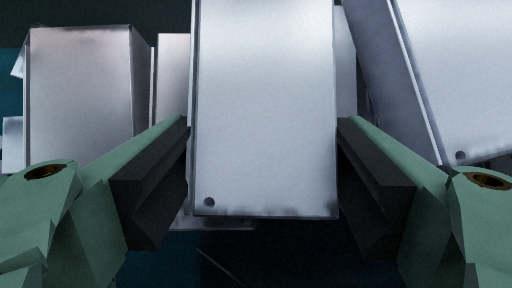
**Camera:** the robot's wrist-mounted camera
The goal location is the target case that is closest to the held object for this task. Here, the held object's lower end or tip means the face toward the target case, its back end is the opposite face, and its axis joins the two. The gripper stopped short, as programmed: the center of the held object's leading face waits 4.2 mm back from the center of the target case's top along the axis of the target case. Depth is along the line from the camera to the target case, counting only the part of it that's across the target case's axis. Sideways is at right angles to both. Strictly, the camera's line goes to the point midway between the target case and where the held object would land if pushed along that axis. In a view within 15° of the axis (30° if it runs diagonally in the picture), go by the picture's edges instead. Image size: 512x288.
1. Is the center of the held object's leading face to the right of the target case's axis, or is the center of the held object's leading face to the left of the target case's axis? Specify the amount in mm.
18.1 mm left
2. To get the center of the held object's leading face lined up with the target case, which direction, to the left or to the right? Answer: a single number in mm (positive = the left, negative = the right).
-18.1
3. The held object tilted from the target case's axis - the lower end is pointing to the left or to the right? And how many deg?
5° right
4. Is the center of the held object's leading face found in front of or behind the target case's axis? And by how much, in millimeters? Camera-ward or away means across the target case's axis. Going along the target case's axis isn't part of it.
16.5 mm in front
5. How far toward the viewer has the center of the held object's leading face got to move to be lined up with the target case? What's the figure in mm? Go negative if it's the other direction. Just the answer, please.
-16.5
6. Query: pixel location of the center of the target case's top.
[310, 96]
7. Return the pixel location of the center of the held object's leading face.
[263, 103]
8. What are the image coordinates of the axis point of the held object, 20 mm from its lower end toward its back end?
[262, 90]
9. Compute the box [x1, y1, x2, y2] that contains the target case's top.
[260, 3, 360, 196]
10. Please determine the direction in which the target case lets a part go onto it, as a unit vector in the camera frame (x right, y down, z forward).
[-0.03, 0.07, 1.00]
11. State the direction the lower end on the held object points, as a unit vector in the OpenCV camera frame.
[0.06, 0.09, 0.99]
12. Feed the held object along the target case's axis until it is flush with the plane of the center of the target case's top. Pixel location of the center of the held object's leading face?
[263, 105]
